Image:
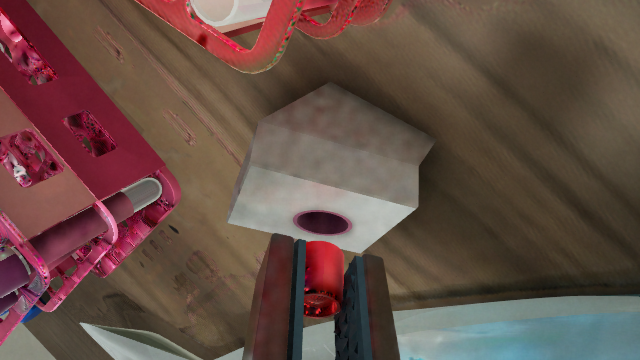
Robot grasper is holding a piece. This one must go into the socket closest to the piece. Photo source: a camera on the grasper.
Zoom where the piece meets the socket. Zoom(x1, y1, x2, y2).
zoom(260, 150, 470, 360)
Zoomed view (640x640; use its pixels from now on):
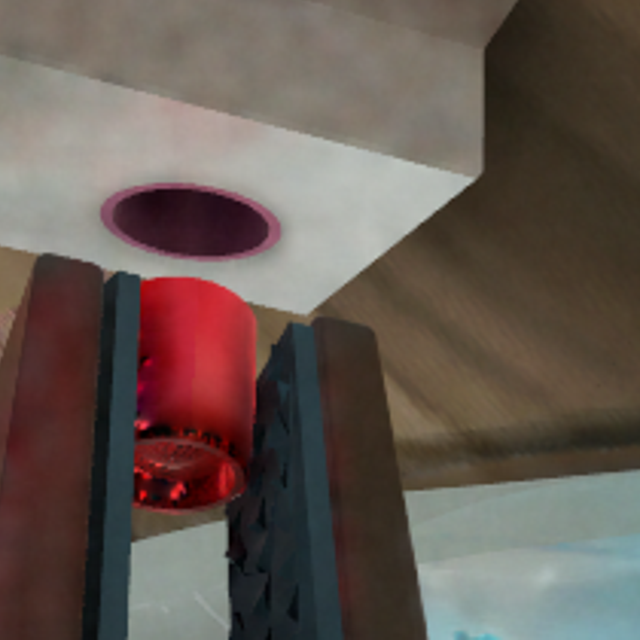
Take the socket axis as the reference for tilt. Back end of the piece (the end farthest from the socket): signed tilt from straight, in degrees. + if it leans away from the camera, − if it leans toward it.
-15°
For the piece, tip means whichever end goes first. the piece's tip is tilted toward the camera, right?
no
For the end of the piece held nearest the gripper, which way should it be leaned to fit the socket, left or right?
left
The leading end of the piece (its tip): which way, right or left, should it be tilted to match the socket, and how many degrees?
Right, 3°
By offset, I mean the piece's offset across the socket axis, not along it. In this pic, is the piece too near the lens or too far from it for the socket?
Too near
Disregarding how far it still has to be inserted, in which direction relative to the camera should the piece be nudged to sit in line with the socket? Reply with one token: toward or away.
away
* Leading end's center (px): (179, 321)
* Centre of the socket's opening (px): (190, 224)
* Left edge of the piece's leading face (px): (103, 314)
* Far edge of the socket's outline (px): (186, 255)
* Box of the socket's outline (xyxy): [112, 188, 269, 256]
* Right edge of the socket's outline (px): (269, 233)
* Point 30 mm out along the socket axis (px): (156, 517)
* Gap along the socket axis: 13.4 mm
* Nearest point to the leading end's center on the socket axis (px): (176, 347)
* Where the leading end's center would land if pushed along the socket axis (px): (194, 193)
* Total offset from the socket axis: 7.4 mm
